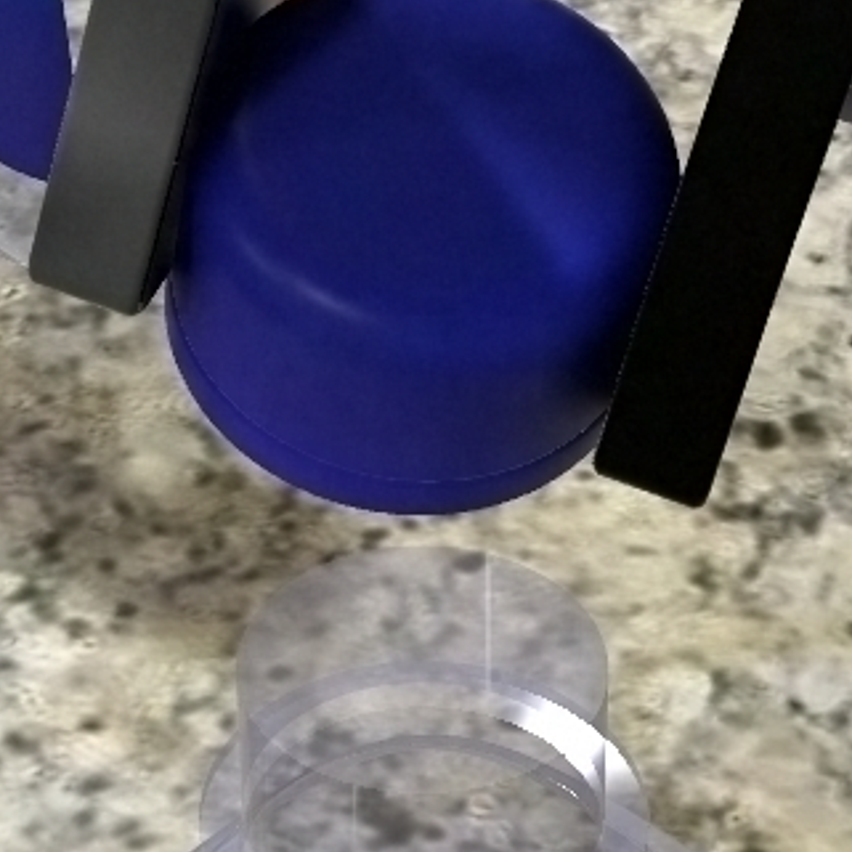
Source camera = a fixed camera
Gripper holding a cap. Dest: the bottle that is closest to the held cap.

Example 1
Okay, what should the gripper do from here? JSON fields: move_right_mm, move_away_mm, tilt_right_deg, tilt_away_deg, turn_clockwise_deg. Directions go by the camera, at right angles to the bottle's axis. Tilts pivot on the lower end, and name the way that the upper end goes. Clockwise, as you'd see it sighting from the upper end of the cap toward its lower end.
{"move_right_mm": 1.1, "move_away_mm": -1.1, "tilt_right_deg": -8, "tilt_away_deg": 18, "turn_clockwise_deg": 0}
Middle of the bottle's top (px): (421, 662)
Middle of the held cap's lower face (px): (402, 313)
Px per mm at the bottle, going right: 14.5
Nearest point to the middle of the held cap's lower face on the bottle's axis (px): (419, 323)
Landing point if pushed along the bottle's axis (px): (405, 652)
